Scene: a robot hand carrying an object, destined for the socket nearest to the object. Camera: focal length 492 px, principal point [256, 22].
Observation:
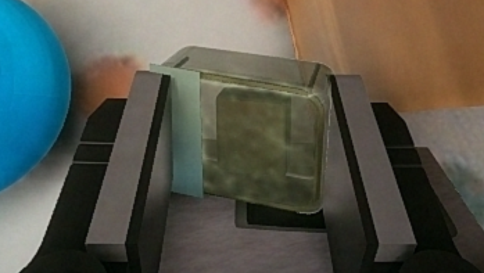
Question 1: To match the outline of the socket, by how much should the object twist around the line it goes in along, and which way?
Anticlockwise, 16°.

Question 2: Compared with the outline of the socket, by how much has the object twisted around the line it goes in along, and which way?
Clockwise, 16°.

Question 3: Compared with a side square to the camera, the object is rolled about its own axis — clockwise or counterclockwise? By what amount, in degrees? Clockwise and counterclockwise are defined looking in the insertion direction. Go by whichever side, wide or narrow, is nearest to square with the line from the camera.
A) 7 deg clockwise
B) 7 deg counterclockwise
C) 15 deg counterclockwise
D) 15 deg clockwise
D

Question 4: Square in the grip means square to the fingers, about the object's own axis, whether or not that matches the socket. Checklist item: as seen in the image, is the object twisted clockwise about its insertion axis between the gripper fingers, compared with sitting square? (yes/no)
Yes

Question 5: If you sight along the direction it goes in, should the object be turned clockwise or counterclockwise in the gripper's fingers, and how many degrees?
Counterclockwise, 16 degrees
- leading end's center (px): [242, 189]
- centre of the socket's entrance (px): [338, 197]
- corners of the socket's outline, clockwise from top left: [245, 166], [413, 172], [449, 234], [246, 228]
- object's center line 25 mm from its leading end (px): [244, 79]
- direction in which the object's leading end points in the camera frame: [-0.02, 0.95, 0.30]

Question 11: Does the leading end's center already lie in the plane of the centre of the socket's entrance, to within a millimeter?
yes
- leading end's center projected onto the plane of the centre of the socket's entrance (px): [242, 192]
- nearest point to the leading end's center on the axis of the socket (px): [339, 194]
